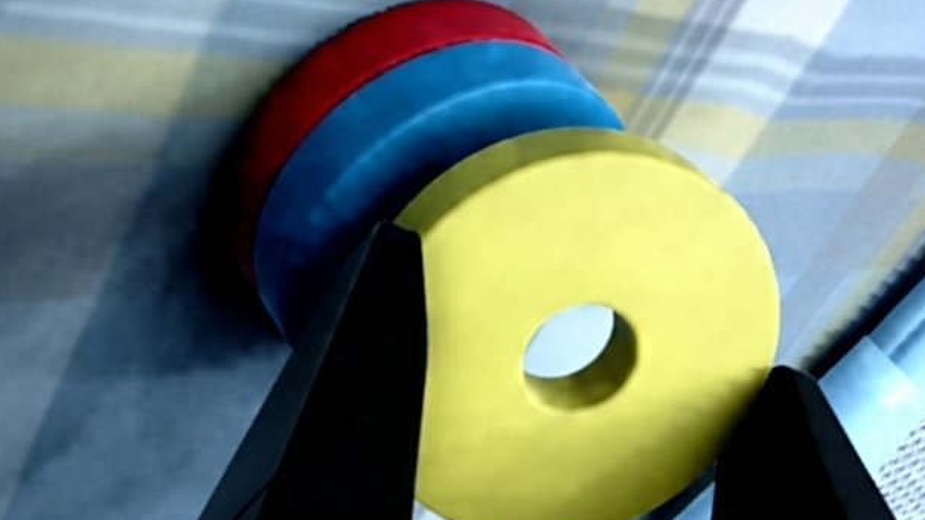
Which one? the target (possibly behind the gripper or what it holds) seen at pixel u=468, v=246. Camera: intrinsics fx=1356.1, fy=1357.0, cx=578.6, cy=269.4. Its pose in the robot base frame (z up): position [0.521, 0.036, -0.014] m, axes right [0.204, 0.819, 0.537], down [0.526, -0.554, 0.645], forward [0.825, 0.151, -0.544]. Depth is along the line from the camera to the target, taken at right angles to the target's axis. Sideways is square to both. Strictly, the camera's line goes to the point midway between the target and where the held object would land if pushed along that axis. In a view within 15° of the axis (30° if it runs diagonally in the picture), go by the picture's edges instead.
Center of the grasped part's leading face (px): x=557, y=324
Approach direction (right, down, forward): [-0.54, -0.65, 0.54]
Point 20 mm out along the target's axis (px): x=564, y=371
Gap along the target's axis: 14.8 mm
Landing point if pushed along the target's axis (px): x=486, y=235
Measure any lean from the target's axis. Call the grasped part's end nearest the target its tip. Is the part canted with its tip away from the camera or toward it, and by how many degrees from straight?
Tip away from the camera, 26°
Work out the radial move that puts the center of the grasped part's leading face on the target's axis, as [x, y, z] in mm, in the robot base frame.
[-0.2, -2.5, 0.0]
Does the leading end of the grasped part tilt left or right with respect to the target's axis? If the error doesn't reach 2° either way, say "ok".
Right
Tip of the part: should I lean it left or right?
Left.
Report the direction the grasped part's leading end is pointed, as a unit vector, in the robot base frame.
[0.42, 0.10, -0.90]
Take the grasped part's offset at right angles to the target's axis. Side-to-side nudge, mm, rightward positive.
-2.4 mm
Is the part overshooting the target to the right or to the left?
right
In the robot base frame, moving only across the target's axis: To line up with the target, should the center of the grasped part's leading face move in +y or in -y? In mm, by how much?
-y, 2.5 mm
